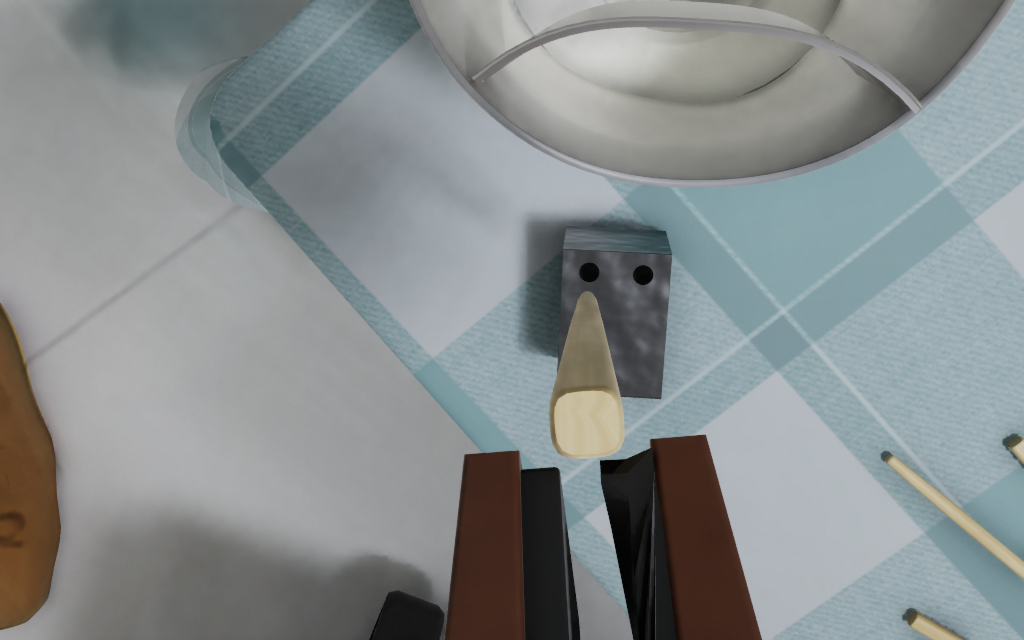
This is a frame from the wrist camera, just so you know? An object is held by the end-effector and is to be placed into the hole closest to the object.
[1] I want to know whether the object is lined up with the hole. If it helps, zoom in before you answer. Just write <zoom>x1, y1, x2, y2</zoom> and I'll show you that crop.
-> <zoom>520, 230, 670, 380</zoom>
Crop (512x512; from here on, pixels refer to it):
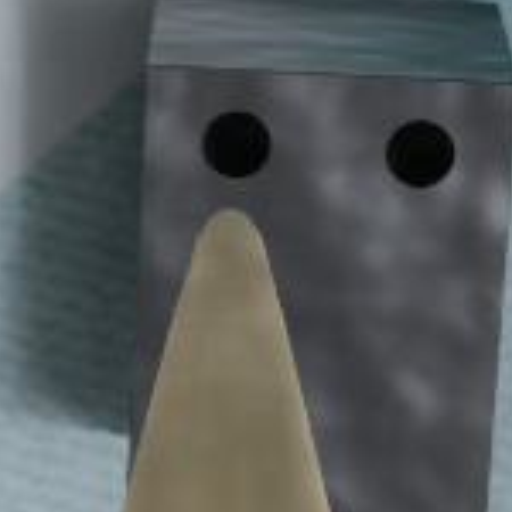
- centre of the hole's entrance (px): (236, 144)
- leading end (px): (229, 231)
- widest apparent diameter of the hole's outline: 69 px
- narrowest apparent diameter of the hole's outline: 67 px
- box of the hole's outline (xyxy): [202, 111, 271, 178]
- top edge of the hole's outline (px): (237, 110)
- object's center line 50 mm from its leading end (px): (229, 265)
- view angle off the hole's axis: 14 deg
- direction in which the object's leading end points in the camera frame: [0.07, -0.06, 1.00]
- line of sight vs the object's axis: 2 deg
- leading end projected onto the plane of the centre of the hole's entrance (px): (234, 126)
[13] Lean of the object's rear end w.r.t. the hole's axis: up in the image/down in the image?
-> up
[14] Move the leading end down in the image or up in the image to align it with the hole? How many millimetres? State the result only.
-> down, 2 mm
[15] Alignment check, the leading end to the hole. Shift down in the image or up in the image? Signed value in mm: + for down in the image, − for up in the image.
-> 2
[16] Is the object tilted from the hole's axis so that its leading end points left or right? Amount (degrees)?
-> 0 deg
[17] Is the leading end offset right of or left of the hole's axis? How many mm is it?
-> 0 mm
